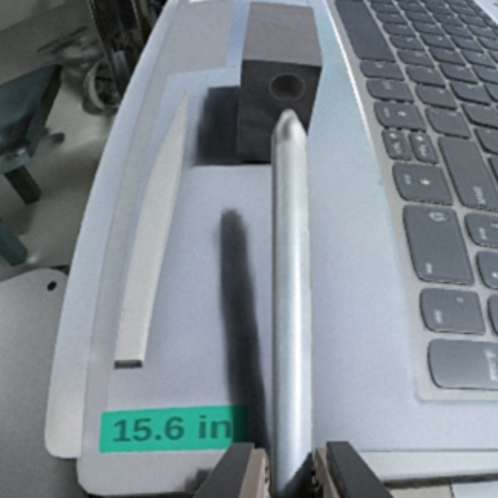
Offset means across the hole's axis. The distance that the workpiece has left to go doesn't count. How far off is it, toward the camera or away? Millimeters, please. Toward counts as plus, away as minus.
+4.6 mm

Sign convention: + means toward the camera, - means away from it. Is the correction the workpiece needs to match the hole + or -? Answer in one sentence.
The correction is -.

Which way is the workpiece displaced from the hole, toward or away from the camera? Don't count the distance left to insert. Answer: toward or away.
toward

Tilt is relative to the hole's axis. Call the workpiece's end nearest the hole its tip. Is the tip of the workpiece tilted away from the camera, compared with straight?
No

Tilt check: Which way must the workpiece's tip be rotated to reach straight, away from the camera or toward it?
The tip must be rotated 13.1° away from the camera.

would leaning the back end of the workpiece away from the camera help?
no
